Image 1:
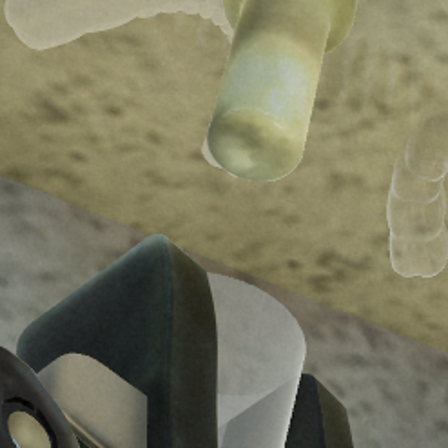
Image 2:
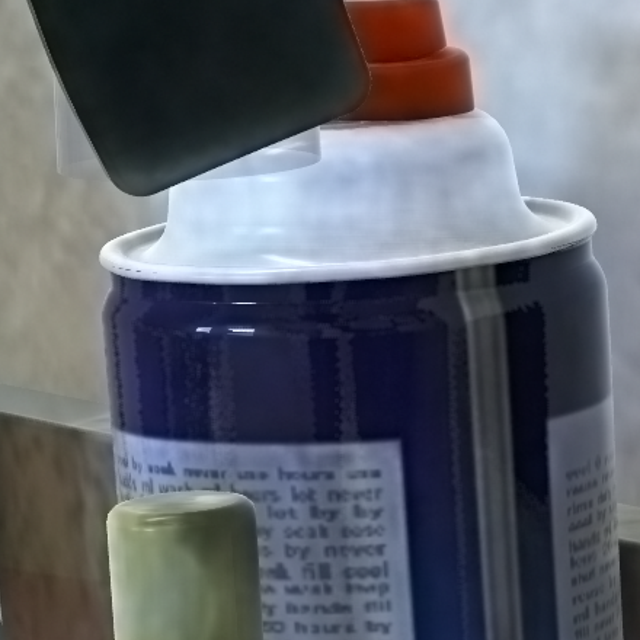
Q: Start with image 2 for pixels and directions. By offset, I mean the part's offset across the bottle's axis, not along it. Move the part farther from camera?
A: No
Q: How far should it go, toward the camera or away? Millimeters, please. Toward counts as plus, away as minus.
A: +3.3 mm
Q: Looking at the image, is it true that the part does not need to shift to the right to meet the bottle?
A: Yes
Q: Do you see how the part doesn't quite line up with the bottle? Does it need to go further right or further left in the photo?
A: It needs to go further left.
